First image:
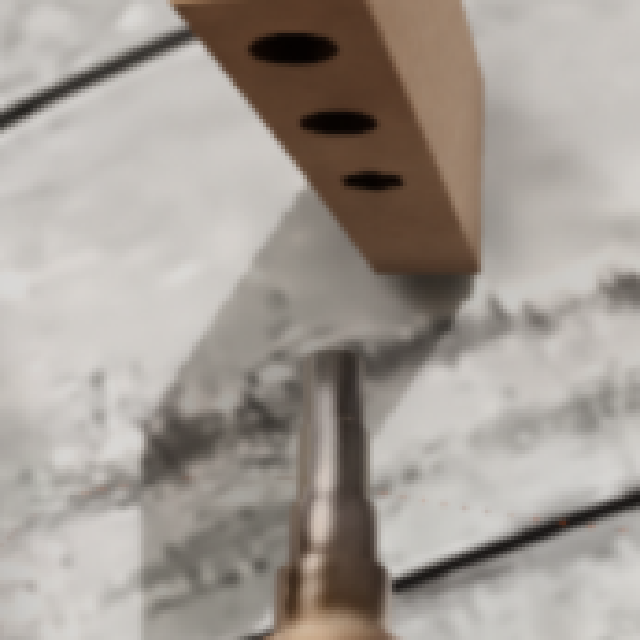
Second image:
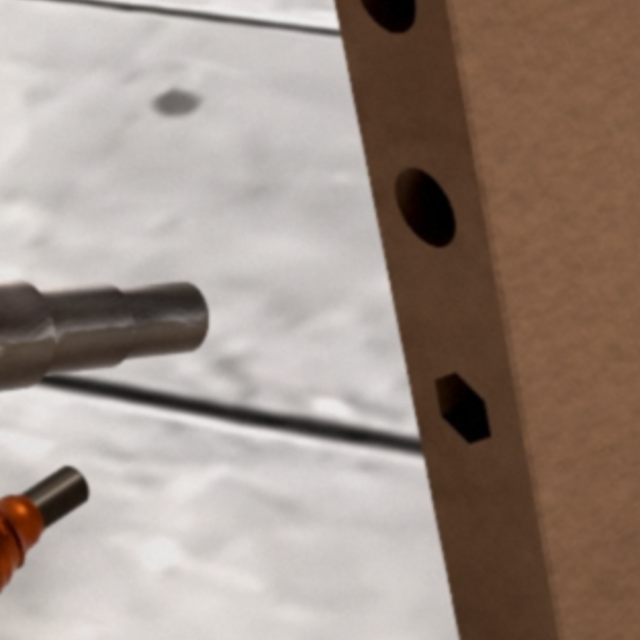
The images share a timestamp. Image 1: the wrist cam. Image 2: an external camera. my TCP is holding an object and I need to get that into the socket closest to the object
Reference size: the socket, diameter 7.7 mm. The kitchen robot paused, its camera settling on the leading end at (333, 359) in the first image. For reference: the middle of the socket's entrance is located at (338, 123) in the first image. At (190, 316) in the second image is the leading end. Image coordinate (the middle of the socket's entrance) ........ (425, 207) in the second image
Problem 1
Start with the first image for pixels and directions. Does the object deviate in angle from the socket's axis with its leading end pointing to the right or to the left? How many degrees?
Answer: Left, 1 deg

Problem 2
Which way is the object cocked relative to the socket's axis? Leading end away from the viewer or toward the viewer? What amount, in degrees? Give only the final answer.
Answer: Away, 24 deg

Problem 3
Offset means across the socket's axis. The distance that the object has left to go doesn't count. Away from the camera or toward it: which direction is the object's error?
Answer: Toward the camera.

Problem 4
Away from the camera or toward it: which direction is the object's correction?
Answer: Away from the camera.
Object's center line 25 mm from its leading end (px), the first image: (333, 583)
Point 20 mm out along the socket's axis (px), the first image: (334, 305)
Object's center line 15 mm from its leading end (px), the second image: (47, 331)
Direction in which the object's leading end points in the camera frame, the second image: [0.65, -0.02, 0.76]
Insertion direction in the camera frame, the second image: [0.71, -0.40, 0.58]
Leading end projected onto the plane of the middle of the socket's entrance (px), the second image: (424, 183)
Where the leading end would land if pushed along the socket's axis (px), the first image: (339, 114)

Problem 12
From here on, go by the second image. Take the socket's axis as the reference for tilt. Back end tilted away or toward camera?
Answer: toward

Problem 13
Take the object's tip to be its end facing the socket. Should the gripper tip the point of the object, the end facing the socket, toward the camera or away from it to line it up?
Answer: Toward the camera
